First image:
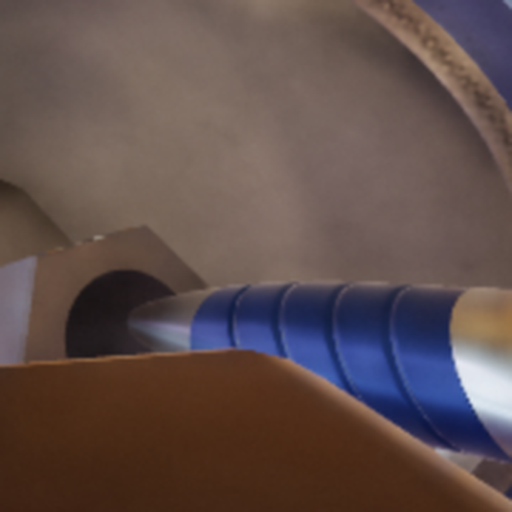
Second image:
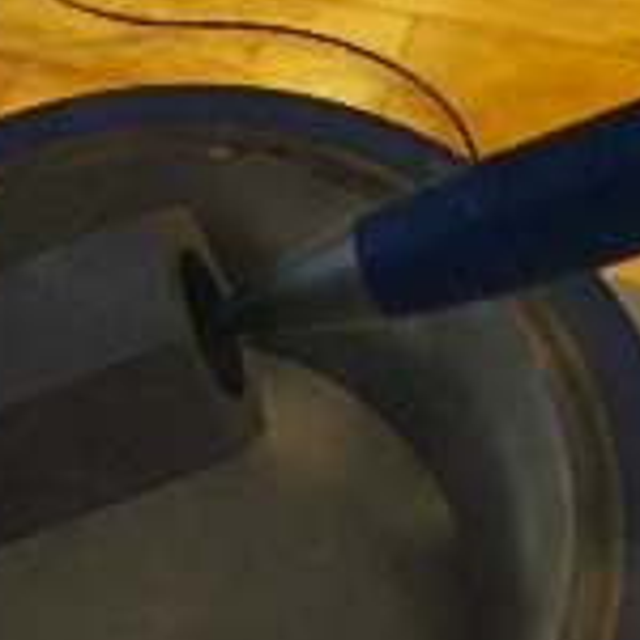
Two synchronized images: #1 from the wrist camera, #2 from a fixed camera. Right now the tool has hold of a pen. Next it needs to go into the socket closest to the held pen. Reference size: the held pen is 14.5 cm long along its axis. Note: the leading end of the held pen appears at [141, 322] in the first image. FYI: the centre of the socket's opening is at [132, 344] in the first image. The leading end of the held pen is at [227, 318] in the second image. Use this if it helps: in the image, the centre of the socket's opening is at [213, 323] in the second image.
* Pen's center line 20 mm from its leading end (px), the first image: [281, 343]
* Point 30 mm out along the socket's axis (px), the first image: [356, 285]
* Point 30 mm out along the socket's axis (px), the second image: [565, 186]
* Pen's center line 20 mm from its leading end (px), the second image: [449, 242]
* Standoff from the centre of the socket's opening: 0.8 mm
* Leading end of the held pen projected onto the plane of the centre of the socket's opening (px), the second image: [219, 322]
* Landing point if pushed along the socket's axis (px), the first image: [136, 323]
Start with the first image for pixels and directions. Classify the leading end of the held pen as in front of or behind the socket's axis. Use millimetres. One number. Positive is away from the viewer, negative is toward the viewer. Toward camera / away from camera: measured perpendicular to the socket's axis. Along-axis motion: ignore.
1.0
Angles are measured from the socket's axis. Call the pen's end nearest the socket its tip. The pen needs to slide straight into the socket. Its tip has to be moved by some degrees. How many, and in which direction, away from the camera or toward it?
5 degrees, toward the camera.
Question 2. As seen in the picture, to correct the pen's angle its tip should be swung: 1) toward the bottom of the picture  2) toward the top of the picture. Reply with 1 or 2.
1
